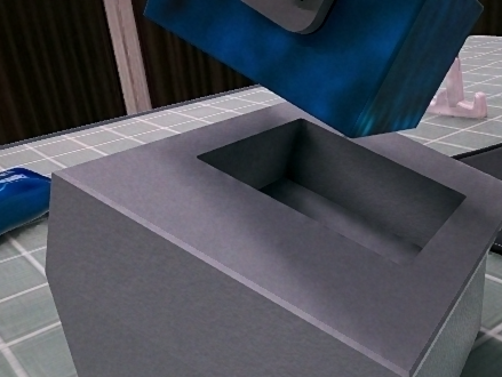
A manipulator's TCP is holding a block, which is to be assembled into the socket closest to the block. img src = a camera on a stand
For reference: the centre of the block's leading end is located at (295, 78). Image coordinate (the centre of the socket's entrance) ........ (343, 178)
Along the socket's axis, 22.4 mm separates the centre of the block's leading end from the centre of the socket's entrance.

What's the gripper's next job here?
Swing the block's rear end 8° left and 6° to the near side, pivoting on its leading end. Shift the block 22 mm right and 3 mm to the near side. Then slide it straight in.
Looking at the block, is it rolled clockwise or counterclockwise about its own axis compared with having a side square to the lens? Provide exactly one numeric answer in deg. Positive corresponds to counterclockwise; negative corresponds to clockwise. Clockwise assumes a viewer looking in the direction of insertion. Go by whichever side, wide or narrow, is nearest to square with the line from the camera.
-23
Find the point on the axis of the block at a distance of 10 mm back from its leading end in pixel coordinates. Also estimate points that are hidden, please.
(310, 44)
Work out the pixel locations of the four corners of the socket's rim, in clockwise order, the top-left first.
(194, 156), (301, 117), (467, 196), (406, 268)
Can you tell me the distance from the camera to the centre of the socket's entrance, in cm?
18.0 cm
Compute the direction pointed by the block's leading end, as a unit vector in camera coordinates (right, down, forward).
[-0.42, 0.80, 0.43]
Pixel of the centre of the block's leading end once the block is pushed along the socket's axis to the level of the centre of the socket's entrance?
(274, 150)
